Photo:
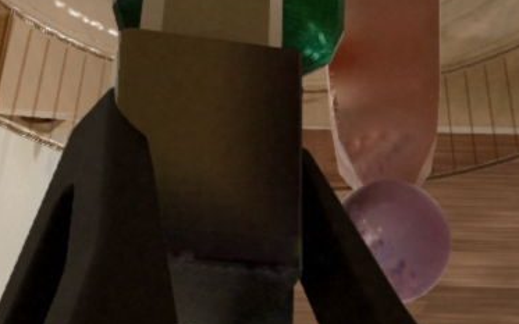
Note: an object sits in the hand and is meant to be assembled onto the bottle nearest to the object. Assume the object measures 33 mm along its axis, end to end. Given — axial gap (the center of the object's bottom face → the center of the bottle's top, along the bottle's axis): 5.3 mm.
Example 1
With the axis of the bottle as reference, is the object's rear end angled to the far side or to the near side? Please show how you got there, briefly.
Leading end at (195, 95)
30 mm back along its center line: (188, 274)
If it were straight, that would be at (181, 279)
The difference has a component of 5.0 px to the near side
At about 2.3 px/mm, that's 5.0 / 2.3 = 2.2 mm
Its rear end leans asin(2.2 / 30) = 4° that way, so its leading end points to the far side
=> near side

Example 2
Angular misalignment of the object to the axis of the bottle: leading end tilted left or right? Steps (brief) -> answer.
Leading end at (195, 95)
30 mm back along its center line: (188, 274)
If it were straight, that would be at (181, 279)
The difference has a component of 6.6 px right
At about 7.09 px/mm, that's 6.6 / 7.09 = 0.9 mm
Its rear end leans asin(0.9 / 30) = 2° that way, so its leading end points left
=> left

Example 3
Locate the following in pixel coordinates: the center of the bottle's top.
(208, 68)

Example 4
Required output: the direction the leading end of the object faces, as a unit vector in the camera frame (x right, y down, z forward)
[-0.01, -0.81, 0.58]

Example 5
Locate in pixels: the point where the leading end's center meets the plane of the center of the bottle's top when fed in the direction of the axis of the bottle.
(197, 67)
